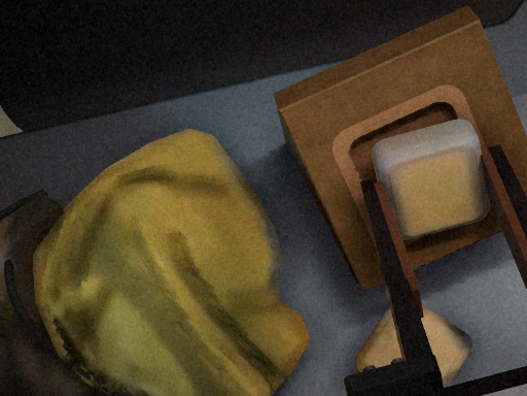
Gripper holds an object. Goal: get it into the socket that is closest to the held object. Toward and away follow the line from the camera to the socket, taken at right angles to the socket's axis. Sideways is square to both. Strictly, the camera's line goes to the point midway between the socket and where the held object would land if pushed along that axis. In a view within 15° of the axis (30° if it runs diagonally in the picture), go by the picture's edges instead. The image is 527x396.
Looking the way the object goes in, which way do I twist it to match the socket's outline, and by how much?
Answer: Counterclockwise, 11°
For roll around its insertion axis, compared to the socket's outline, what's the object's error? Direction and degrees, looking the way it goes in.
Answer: Clockwise 11°
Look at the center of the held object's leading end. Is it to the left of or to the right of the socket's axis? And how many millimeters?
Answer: 2.4 mm right
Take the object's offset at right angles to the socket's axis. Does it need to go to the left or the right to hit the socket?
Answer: left
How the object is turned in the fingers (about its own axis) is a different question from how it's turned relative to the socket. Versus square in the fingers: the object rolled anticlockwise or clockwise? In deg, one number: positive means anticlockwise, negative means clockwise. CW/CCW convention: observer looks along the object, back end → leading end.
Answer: 0
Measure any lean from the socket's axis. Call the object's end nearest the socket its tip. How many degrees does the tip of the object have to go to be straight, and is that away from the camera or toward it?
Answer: 8°, away from the camera
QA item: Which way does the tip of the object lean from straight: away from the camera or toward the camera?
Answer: The tip leans 8° toward the camera.
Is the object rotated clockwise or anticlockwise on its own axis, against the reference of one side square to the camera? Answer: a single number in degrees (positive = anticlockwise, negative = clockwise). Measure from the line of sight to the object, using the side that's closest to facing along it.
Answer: -12
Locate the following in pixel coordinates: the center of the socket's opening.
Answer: [417, 169]
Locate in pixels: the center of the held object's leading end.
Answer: [427, 172]
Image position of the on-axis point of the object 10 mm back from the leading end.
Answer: [434, 187]
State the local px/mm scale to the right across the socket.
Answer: 3.1
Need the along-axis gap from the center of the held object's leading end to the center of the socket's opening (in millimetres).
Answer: 3.8
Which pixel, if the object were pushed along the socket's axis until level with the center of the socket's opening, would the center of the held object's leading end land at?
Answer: [425, 168]
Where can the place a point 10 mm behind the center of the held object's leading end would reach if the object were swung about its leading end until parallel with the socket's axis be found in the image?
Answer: [433, 183]
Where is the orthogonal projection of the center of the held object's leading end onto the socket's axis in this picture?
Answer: [419, 173]
